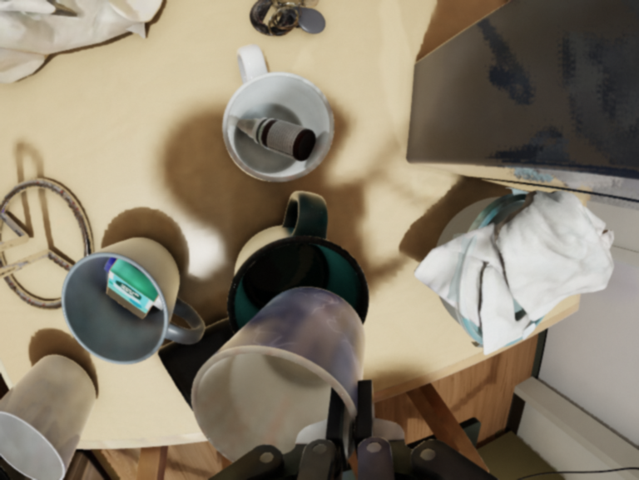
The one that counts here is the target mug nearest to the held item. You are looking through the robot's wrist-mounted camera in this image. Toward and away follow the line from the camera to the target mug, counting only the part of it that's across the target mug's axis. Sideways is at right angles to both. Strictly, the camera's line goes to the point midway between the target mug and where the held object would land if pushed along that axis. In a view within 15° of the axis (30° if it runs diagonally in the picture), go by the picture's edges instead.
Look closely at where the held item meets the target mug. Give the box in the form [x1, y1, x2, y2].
[140, 130, 490, 480]
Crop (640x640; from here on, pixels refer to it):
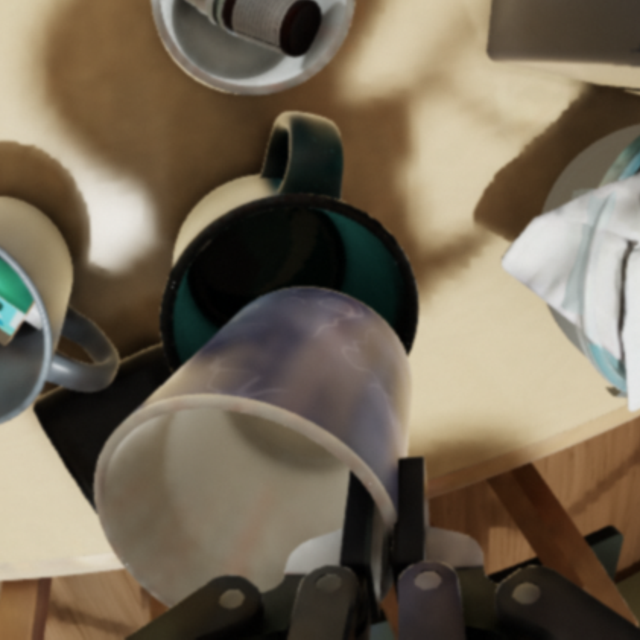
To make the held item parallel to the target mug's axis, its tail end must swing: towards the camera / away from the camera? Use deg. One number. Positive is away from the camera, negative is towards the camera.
12
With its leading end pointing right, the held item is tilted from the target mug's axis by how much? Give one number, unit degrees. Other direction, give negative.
20
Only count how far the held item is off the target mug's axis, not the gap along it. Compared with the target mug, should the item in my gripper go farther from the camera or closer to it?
It should go closer to the camera.
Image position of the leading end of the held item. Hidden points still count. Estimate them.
(311, 382)
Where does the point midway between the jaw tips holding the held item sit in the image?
(391, 485)
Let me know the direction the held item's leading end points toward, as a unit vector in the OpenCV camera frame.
[0.17, -0.14, 0.98]
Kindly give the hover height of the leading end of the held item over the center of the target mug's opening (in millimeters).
17.3 mm
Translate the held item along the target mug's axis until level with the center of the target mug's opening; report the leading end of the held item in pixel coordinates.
(302, 362)
